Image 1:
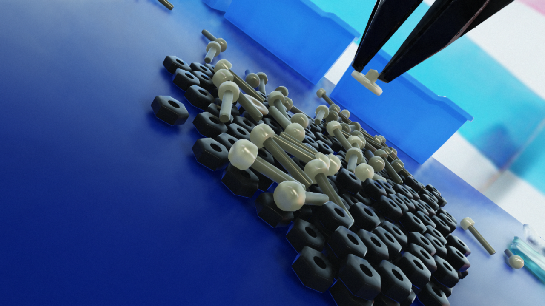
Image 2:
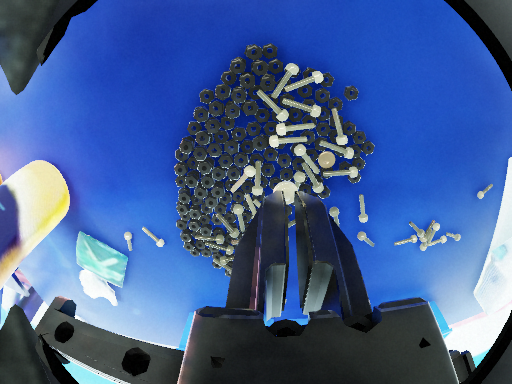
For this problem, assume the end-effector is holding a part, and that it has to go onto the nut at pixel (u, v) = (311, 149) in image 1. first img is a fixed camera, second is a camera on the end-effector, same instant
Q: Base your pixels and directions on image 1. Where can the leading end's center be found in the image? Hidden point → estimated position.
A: [365, 85]

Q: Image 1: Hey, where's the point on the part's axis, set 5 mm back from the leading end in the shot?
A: [375, 72]

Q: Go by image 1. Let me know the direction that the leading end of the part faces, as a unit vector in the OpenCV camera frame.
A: [-0.57, 0.75, 0.34]

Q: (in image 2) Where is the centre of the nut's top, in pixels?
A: [284, 161]

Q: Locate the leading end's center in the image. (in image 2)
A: [285, 192]

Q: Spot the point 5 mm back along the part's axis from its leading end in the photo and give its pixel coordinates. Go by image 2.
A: [286, 197]

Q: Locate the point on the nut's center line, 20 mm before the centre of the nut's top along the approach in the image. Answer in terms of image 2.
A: [287, 176]

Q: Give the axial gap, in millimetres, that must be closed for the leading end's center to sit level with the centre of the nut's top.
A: 26.3 mm

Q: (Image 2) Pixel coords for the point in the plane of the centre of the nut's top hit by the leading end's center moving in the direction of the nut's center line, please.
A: [282, 170]

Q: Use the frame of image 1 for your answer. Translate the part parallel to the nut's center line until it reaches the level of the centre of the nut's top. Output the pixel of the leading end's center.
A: [315, 147]

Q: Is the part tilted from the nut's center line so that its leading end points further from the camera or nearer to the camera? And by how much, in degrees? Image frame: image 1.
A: Further, 1°

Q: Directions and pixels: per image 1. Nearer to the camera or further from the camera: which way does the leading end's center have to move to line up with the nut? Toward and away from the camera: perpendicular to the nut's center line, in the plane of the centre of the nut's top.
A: Nearer

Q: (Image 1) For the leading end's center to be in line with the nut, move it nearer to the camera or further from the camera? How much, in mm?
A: Nearer, 5.5 mm
